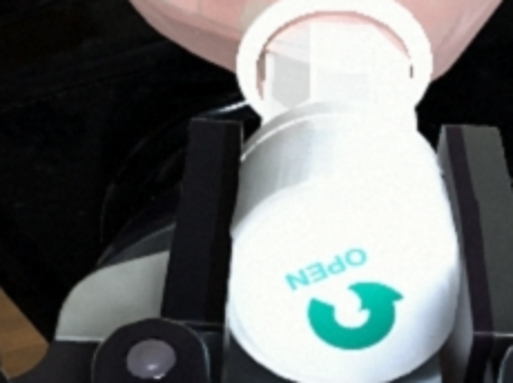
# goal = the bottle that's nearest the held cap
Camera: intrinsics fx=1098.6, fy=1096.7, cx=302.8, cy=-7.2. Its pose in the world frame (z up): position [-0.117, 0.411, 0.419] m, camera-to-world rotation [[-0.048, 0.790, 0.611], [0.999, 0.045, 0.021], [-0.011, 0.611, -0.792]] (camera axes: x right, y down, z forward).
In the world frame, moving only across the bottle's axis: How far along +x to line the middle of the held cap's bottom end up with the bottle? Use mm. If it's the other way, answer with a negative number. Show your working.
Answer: Move right ≈ 0.2 mm, along [-0.08, 1.00, 0.00]
Move farther from the camera ≈ 5.4 mm, along [1.00, 0.08, 0.00]
x: 0.2 × -0.08 + 5.4 × 1.0 = 5.4 mm
So: 5.4
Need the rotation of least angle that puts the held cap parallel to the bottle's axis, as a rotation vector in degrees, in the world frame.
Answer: [1, 18, 0]
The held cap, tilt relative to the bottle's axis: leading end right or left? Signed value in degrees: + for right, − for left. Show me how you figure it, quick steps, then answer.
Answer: Leading end at (337, 200)
20 mm back along its center line: (344, 283)
If it were straight, that would be at (339, 321)
The difference has a component of 5.5 px right
At about 8.08 px/mm, that's 5.5 / 8.08 = 0.7 mm
Its back end leans asin(0.7 / 20) = 2° that way, so its leading end points left
So: -2
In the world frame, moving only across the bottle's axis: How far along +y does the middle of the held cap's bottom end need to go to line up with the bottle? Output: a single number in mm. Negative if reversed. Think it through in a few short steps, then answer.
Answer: Move right ≈ 0.2 mm, along [-0.08, 1.00, 0.00]
Move farther from the camera ≈ 5.4 mm, along [1.00, 0.08, 0.00]
y: 0.2 × 1.0 + 5.4 × 0.08 = 0.6 mm
So: 0.6
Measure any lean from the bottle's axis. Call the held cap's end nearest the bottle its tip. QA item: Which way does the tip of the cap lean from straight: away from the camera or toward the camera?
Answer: The tip leans 18° away from the camera.
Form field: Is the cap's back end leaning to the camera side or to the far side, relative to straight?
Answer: The back end leans 18° to the camera side.
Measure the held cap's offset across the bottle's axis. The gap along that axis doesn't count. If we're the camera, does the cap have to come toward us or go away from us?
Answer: away from us
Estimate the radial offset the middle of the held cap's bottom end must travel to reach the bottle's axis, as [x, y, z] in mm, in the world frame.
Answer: [5.4, 0.6, 0.0]
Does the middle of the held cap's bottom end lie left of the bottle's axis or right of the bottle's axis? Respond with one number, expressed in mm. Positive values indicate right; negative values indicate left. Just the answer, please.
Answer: -0.2
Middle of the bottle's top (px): (337, 155)
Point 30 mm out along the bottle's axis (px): (340, 321)
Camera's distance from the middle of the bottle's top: 17.0 cm
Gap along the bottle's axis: 13.9 mm
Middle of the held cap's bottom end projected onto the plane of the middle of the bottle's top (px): (336, 130)
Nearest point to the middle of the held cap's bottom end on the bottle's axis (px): (338, 226)
